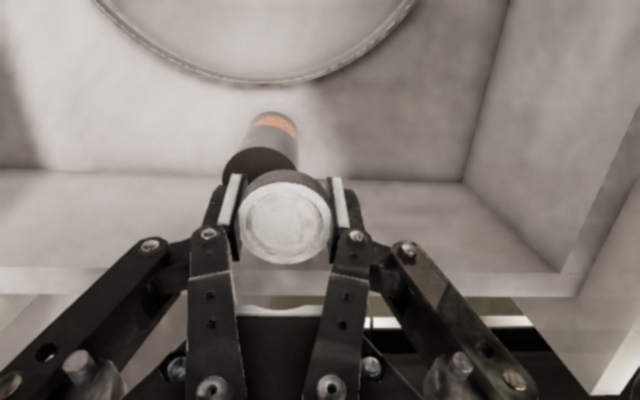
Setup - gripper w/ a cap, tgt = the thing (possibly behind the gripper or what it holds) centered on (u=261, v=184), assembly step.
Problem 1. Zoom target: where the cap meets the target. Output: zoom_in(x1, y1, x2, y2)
zoom_in(150, 50, 390, 290)
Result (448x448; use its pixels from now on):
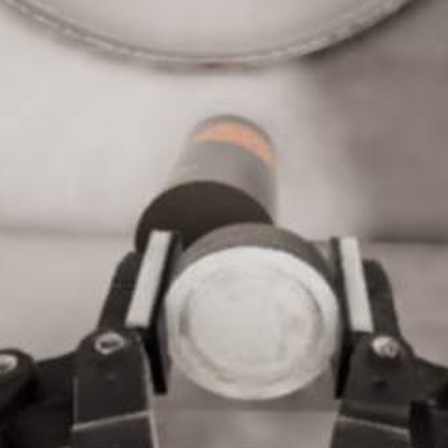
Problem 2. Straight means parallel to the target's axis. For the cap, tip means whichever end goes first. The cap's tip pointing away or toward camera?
toward
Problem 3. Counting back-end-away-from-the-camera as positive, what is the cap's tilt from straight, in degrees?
3 degrees
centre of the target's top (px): [207, 250]
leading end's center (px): [254, 299]
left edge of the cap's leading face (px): [169, 287]
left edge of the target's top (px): [133, 238]
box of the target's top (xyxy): [133, 180, 280, 313]
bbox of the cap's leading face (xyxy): [169, 223, 336, 367]
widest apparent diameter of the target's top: 147 px
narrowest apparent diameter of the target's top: 132 px
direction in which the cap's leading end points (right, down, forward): [-0.05, -0.48, 0.87]
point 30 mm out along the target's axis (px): [195, 300]
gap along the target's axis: 27.8 mm
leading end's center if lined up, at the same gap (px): [196, 296]
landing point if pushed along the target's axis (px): [257, 253]
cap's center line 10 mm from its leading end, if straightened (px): [252, 320]
